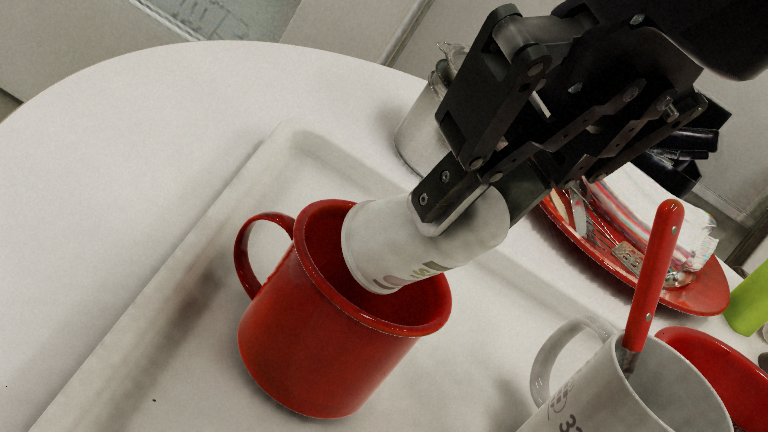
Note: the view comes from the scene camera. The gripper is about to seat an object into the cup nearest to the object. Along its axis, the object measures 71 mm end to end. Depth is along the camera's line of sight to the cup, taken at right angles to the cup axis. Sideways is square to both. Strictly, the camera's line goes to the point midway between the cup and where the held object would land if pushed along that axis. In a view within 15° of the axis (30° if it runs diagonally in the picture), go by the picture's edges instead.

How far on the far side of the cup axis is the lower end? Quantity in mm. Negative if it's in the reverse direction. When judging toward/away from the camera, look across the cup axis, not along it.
-15

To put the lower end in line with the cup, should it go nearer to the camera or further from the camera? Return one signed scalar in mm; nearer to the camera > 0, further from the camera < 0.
-15

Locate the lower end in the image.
[375, 247]

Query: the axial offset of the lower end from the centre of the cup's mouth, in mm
15 mm

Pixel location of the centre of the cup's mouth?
[378, 262]

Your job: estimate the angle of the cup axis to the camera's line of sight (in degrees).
58.1°

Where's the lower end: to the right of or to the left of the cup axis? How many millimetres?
Left, 5 mm

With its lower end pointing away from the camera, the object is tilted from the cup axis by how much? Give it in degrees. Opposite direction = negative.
+18.3

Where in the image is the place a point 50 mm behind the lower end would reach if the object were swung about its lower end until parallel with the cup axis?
[432, 170]

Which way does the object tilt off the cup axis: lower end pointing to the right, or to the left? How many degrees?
Left, 26.4°

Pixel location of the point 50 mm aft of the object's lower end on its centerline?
[456, 223]

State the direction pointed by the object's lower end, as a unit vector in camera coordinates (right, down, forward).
[-0.71, 0.23, 0.67]

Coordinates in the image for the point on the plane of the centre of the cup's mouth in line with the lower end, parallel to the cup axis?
[359, 269]
